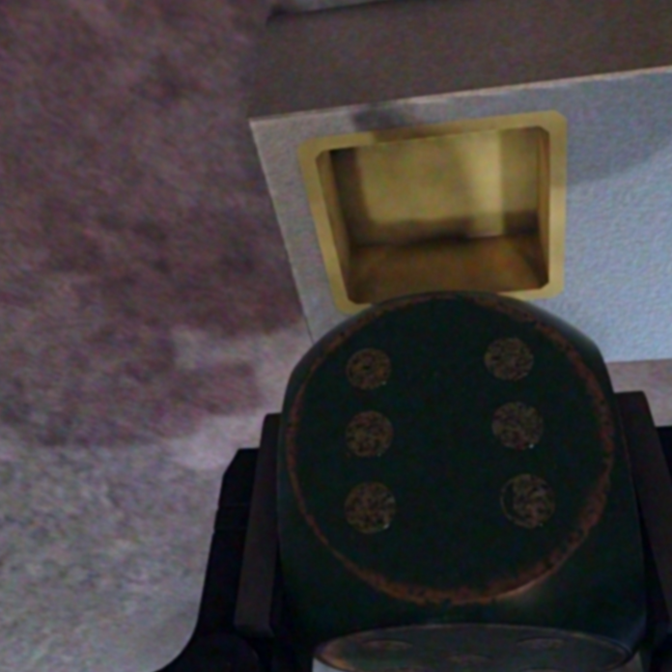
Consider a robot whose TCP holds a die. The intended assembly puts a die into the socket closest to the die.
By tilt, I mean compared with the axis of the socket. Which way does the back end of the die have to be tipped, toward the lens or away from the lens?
Toward the lens
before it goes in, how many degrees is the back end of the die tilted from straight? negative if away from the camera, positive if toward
-10°
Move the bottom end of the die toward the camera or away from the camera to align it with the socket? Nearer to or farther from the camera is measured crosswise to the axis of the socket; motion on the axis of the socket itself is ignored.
Away
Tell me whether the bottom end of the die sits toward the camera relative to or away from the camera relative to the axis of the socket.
Toward
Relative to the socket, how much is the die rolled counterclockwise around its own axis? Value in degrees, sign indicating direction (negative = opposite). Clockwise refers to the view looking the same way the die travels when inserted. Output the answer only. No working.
1
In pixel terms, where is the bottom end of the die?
(445, 357)
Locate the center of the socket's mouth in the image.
(438, 224)
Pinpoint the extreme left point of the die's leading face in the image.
(315, 364)
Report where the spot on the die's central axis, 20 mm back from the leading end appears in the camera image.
(453, 463)
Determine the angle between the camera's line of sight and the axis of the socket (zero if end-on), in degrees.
43
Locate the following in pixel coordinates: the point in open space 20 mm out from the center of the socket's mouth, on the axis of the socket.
(443, 286)
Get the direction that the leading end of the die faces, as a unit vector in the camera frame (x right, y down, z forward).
[0.03, -0.78, 0.62]
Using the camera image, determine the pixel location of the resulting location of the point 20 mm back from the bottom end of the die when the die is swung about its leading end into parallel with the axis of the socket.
(453, 454)
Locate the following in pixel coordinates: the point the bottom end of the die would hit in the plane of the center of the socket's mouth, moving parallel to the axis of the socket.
(432, 189)
